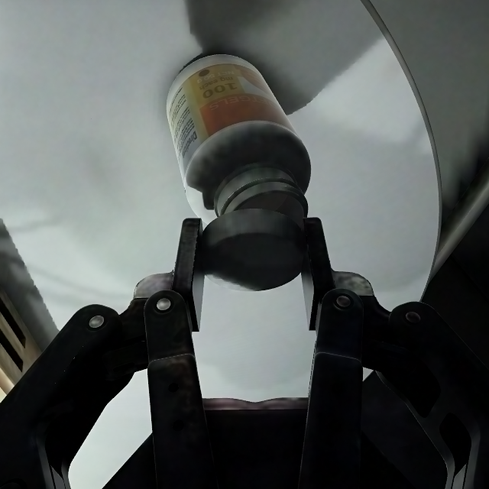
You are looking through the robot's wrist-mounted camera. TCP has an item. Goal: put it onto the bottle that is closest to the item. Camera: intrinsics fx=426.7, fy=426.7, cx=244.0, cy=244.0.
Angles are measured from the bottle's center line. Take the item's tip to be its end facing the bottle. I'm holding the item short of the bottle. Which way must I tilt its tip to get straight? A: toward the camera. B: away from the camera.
B
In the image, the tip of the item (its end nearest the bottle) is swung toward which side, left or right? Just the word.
right
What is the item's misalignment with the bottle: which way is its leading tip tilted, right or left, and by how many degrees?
Right, 14 degrees
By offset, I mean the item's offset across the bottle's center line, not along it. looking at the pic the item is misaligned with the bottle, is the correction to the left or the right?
to the right
